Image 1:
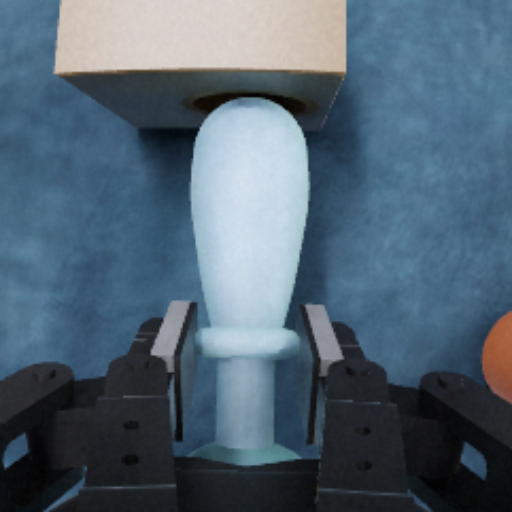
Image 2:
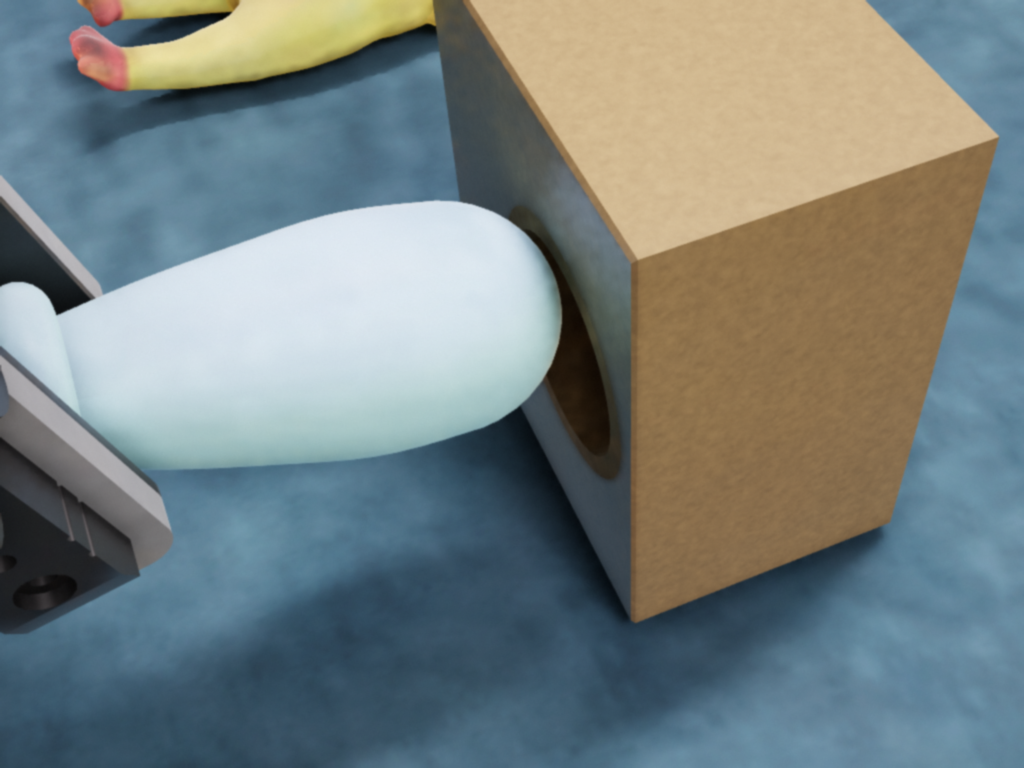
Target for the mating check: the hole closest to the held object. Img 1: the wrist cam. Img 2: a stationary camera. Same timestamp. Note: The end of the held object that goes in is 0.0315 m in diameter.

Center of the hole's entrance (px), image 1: (250, 105)
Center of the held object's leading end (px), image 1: (251, 102)
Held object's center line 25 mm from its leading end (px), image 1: (249, 187)
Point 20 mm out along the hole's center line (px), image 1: (247, 171)
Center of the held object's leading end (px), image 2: (550, 296)
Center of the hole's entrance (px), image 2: (560, 343)
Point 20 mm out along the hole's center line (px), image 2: (429, 389)
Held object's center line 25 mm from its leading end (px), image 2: (374, 332)
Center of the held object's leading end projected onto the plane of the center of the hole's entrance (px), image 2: (560, 292)
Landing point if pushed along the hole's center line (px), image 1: (251, 97)
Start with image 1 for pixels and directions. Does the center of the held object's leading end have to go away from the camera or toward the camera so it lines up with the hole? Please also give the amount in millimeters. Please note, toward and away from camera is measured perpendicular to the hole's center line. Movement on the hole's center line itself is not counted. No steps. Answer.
11.8 mm away
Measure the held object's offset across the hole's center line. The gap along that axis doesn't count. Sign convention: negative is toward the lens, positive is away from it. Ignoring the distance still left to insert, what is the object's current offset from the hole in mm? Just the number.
-11.8
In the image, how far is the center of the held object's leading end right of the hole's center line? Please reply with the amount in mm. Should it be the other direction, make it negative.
0.3
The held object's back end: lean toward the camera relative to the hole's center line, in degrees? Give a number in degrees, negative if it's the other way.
12
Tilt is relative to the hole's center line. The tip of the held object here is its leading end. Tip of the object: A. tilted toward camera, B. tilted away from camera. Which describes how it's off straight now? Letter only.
B
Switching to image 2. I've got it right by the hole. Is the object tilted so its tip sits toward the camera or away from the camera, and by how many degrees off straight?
Tip away from the camera, 10°
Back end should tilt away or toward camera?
away
